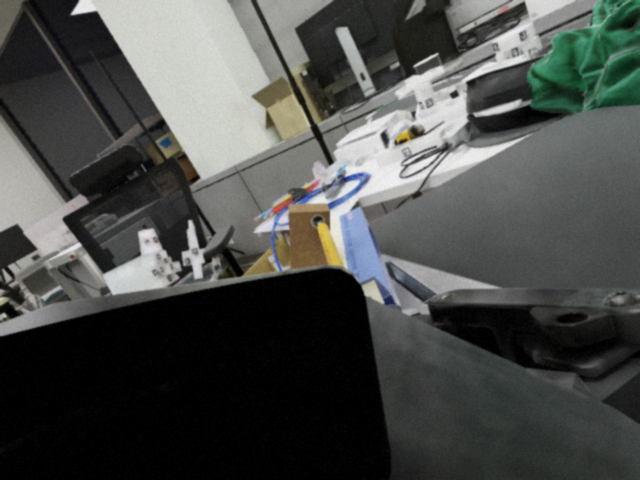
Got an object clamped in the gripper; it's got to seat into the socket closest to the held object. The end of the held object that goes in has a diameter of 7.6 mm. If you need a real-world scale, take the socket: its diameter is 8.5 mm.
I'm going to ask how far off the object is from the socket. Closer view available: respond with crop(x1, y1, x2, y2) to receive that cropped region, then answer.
crop(270, 170, 370, 270)
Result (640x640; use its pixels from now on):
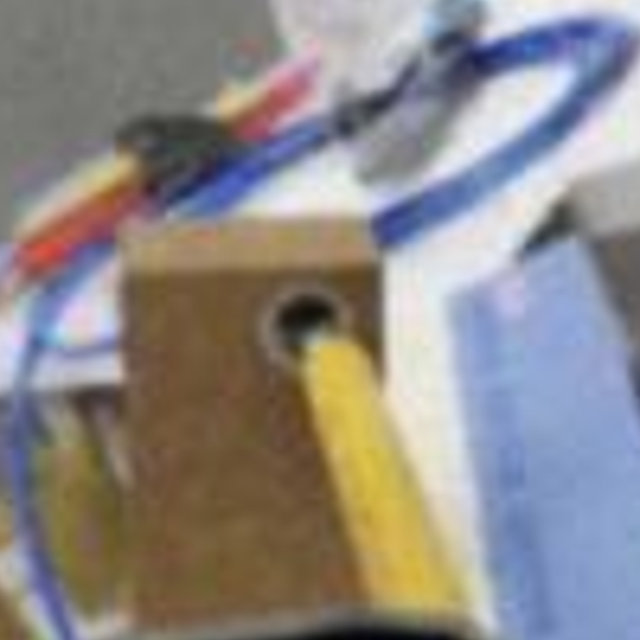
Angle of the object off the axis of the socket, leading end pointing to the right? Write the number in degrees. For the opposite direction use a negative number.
-1
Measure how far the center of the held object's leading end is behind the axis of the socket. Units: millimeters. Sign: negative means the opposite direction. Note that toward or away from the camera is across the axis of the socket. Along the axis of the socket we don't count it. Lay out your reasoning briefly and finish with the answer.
Leading end at (328, 346), socket at (307, 329)
Gap along the axis ≈ 3.2 mm
Pushed straight in, it lands at (326, 339)
Its miss has a component of 14.7 px away from the viewer
Scale that way ≈ 8.23 px/mm
Offset = 14.7 / 8.23 = 1.8 mm
Answer: 1.8
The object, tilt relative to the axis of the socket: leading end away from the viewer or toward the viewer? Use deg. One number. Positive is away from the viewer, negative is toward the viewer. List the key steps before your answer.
If it were straight, the object would be seen about 16° from end-on
It's seen about 14° from end-on
Its tail end leans 16 - 14 = 2° toward the viewer, so its leading end points away from the viewer
Answer: 2
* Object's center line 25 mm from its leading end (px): (347, 401)
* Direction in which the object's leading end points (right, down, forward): [-0.08, -0.27, 0.96]
